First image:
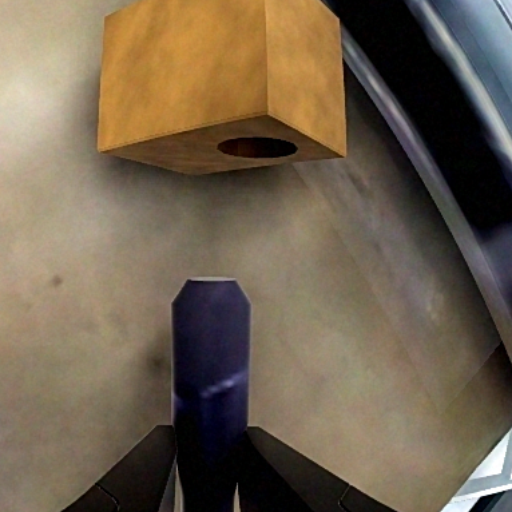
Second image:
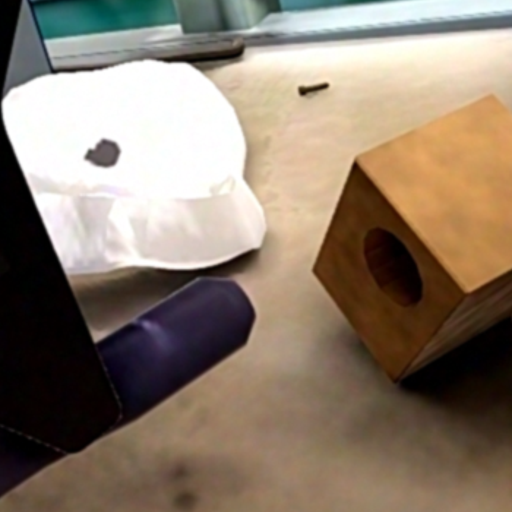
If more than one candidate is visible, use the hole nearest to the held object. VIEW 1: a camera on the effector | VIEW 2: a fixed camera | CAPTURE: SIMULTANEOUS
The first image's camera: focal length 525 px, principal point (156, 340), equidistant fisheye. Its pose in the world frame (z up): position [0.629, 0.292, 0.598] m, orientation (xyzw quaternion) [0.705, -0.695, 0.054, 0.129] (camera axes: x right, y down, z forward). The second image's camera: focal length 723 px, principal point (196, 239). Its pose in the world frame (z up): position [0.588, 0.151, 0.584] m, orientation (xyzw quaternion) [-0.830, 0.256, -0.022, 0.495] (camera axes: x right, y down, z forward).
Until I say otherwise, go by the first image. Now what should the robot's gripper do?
Tilt the held object's tail end 6° towards the camera, pivoting on its leading end. Shift the held object 8.7 mm right and 5.4 mm away from the camera. Then guide it straight in.
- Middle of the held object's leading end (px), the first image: (211, 278)
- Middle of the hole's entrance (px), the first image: (257, 148)
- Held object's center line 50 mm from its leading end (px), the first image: (206, 507)
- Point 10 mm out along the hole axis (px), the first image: (257, 194)
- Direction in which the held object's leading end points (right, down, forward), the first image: [-0.01, -0.98, -0.21]
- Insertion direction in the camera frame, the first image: [0.03, -0.99, -0.10]
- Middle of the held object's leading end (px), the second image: (241, 299)
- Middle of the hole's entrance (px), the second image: (391, 267)
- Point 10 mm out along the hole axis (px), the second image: (349, 289)
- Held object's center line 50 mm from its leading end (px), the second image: (8, 452)
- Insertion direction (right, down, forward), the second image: [0.87, -0.40, 0.29]
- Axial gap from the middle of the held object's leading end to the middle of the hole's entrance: 27.8 mm
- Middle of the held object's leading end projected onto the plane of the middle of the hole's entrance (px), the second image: (357, 241)
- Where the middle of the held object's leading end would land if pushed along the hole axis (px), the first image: (214, 140)
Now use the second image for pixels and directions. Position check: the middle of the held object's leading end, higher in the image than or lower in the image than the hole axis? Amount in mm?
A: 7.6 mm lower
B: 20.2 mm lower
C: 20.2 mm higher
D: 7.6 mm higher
D
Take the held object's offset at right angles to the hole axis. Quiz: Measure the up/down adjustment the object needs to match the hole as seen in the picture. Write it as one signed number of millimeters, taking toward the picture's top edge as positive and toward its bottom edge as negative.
-7.6 mm
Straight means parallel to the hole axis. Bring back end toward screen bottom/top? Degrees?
Toward screen top, 6°
